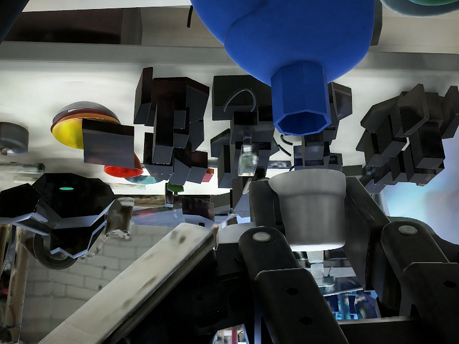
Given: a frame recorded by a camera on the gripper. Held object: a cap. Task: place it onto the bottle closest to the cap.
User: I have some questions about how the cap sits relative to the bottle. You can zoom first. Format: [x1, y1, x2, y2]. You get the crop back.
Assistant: [190, 40, 420, 270]
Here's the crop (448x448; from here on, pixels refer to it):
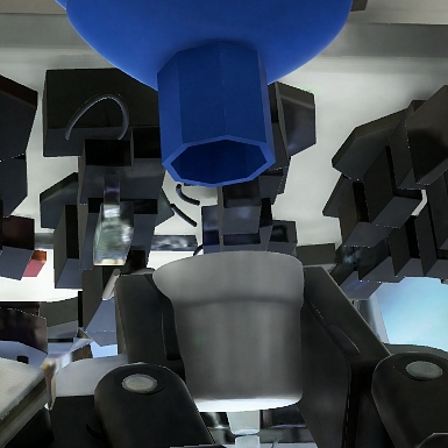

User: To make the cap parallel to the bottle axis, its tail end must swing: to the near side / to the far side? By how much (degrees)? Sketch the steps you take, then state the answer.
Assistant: Leading end at (226, 270)
20 mm back along its center line: (235, 387)
If it were straight, that would be at (235, 384)
The difference has a component of 3.4 px to the far side
At about 1.48 px/mm, that's 3.4 / 1.48 = 2.3 mm
Its tail end leans asin(2.3 / 20) = 7° that way, so its leading end points to the near side
Final answer: 7° to the near side

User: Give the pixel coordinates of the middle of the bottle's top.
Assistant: (218, 162)

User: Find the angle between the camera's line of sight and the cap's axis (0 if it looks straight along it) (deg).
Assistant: 76

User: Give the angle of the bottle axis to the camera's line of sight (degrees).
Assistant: 63

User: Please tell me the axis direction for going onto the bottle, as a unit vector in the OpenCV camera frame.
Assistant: [-0.02, -0.93, 0.37]

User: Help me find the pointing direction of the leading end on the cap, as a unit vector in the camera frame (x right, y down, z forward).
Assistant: [-0.04, -0.96, 0.26]

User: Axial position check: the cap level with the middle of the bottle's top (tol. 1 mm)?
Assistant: no

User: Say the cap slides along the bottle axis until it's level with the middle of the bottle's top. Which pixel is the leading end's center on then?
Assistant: (217, 162)

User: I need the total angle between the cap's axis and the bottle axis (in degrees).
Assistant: 7

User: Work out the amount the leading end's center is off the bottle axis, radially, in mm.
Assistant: 0.2
